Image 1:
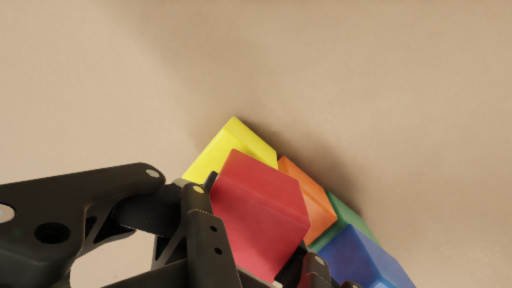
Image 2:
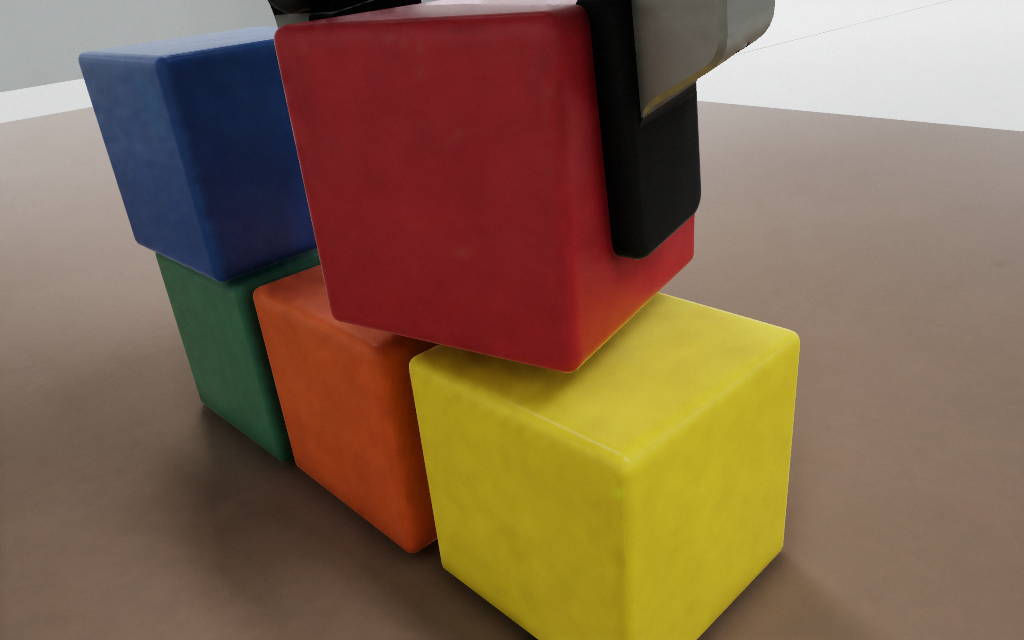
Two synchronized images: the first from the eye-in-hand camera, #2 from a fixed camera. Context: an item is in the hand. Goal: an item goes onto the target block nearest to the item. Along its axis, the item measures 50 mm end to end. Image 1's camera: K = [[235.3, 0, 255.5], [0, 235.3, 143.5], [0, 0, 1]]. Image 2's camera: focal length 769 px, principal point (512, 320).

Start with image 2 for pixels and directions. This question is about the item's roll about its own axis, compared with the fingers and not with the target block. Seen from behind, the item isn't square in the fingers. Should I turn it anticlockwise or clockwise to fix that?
clockwise
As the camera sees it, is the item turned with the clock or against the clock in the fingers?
against
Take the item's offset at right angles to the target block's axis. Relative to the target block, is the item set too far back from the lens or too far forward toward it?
Too far back from the lens, 11.0 mm.
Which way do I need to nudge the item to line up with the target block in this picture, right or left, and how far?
Right, 13.9 mm
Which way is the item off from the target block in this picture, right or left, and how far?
Left, 13.9 mm
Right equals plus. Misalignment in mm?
-13.9 mm
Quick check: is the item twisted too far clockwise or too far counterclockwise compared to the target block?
counterclockwise
